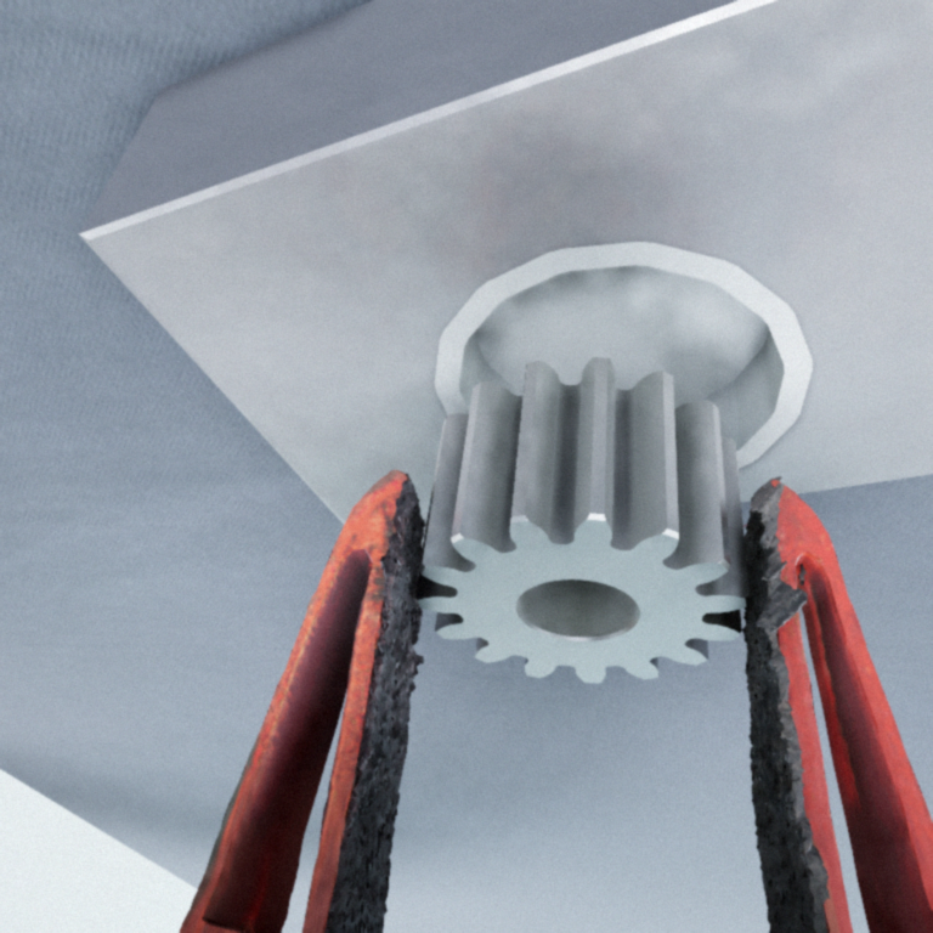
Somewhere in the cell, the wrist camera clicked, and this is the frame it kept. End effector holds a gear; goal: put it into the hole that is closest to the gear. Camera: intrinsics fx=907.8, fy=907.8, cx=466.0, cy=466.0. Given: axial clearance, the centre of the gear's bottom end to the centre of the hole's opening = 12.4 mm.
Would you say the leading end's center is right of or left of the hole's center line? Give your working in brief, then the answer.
Leading end at (583, 459), hole at (616, 390)
Gap along the axis ≈ 12.4 mm
Pushed straight in, it lands at (586, 395)
Its miss has a component of 30.1 px left
Scale that way ≈ 6.62 px/mm
Offset = 30.1 / 6.62 = 4.5 mm
Answer: left
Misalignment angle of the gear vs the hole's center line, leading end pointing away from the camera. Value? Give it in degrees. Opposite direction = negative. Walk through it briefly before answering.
Leading end at (583, 459)
20 mm back along its center line: (578, 576)
If it were straight, that would be at (579, 577)
The difference has a component of 1.0 px towards the camera
At about 3.9 px/mm, that's 1.0 / 3.9 = 0.3 mm
Its tail end leans asin(0.3 / 20) = 1° that way, so its leading end points away from the camera
Answer: 1
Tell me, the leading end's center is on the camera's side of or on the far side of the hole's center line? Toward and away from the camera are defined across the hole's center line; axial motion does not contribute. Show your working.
Leading end at (583, 459), hole at (616, 390)
Gap along the axis ≈ 12.4 mm
Pushed straight in, it lands at (586, 395)
Its miss has a component of 6.1 px away from the camera
Scale that way ≈ 4.42 px/mm
Offset = 6.1 / 4.42 = 1.4 mm
Answer: far side
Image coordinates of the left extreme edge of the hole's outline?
(459, 388)
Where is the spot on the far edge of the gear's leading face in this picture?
(583, 540)
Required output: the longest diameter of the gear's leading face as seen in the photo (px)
294 px
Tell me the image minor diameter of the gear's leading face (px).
184 px
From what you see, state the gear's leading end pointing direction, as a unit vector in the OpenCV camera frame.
[0.11, -0.78, 0.61]
